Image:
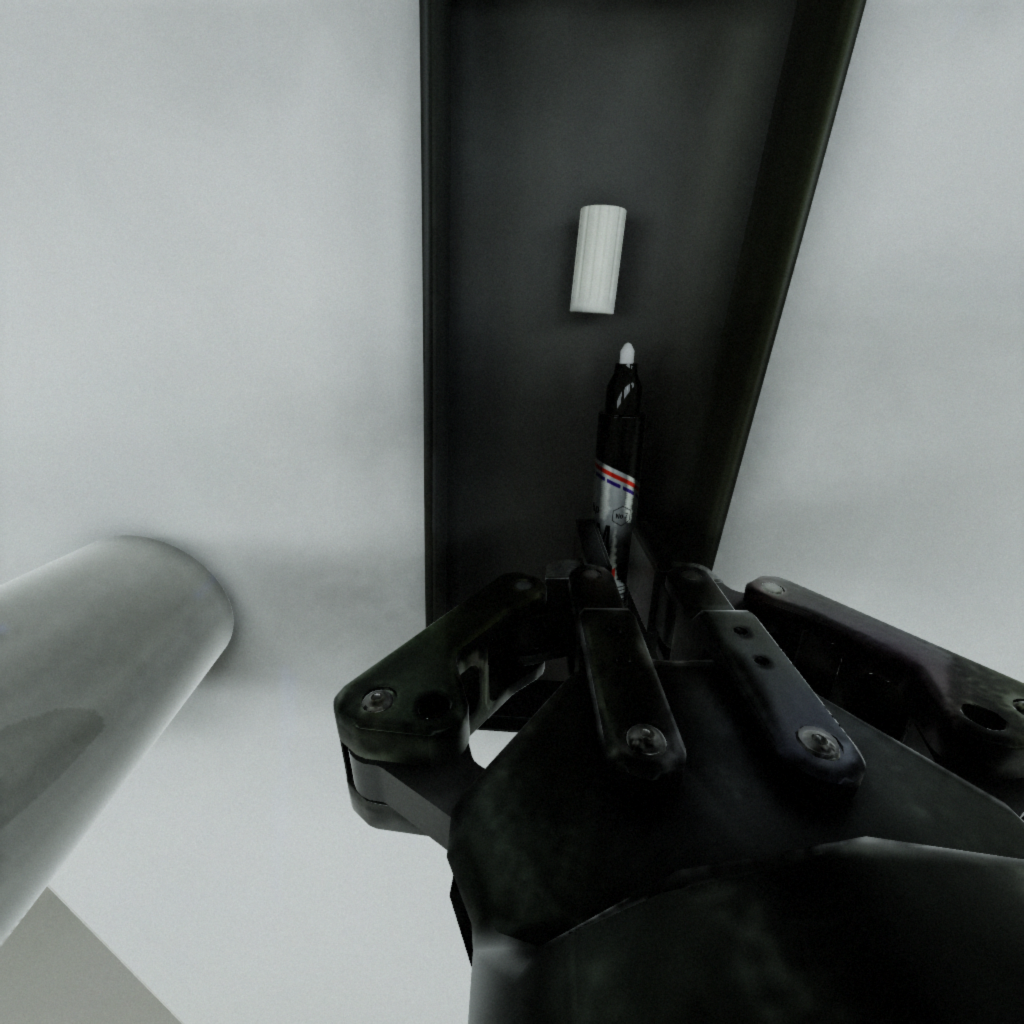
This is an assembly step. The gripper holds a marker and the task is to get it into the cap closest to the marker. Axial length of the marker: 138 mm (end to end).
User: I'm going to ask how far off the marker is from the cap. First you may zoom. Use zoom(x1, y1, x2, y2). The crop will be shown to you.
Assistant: zoom(540, 220, 770, 450)
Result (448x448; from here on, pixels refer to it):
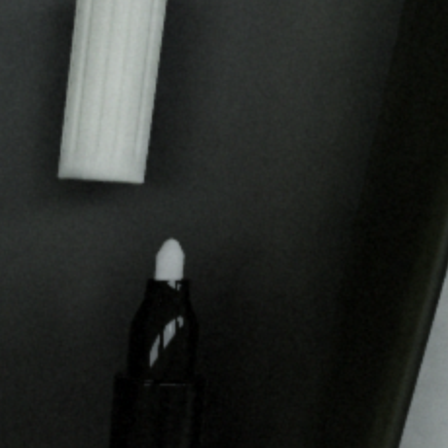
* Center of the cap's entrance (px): [100, 181]
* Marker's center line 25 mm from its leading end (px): [158, 399]
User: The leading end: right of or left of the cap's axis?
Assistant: Right
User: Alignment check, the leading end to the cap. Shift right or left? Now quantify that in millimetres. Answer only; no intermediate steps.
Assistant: Left, 12.2 mm
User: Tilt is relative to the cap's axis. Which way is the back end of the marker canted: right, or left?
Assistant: It's canted right.
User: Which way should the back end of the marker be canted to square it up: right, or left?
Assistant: It should be canted left.
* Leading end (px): [171, 238]
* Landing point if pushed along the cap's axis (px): [179, 186]
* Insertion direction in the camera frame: [0.06, -0.92, -0.40]
